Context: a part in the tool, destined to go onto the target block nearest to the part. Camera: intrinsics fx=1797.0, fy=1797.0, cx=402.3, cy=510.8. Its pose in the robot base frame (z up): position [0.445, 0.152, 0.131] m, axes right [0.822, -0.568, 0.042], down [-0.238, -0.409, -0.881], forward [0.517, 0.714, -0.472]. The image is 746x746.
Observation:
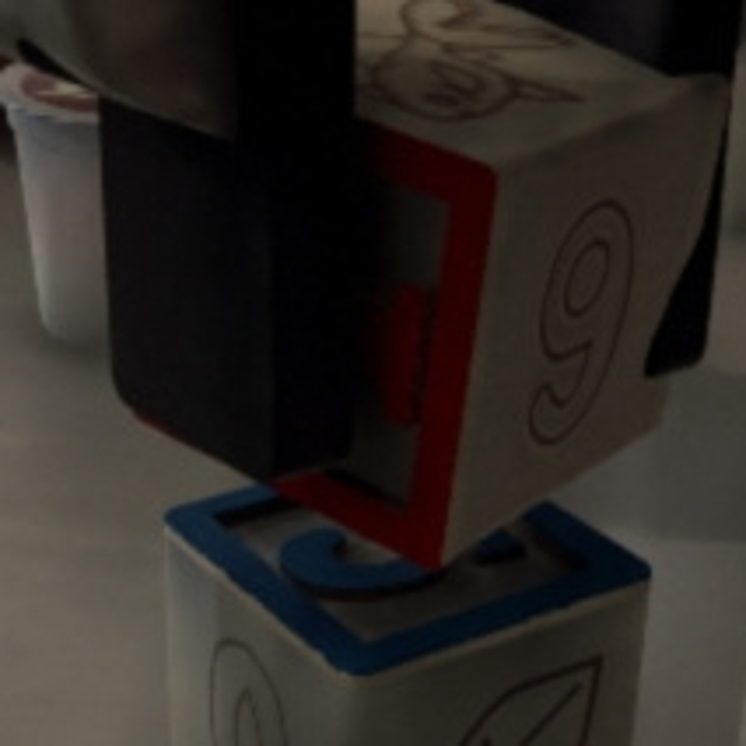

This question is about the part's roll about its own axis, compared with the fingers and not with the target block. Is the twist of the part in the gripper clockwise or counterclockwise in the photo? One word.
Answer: counterclockwise
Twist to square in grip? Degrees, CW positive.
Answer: +15°
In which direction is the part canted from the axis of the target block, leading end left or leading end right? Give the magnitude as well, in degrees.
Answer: left, 4°
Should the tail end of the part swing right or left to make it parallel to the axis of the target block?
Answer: left
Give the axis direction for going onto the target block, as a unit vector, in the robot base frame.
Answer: [0.00, 0.00, -1.00]
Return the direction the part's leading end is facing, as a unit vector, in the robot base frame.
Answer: [-0.03, 0.09, -1.00]
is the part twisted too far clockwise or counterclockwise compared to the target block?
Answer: counterclockwise
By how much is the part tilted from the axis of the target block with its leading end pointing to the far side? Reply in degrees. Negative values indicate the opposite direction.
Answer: 3
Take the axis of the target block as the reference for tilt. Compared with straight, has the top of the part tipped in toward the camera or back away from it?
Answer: It has tipped 3 degrees in toward the camera.
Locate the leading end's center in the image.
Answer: x=400, y=426
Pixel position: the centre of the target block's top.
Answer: x=404, y=538
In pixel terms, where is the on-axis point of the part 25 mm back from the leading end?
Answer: x=440, y=121
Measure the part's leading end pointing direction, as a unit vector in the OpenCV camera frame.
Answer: [-0.11, 0.85, 0.52]
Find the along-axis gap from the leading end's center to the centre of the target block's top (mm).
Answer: 10.2 mm
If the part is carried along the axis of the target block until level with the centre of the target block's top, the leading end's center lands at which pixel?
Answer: x=395, y=539
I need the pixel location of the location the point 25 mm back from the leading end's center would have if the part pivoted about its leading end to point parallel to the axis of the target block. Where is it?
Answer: x=415, y=113
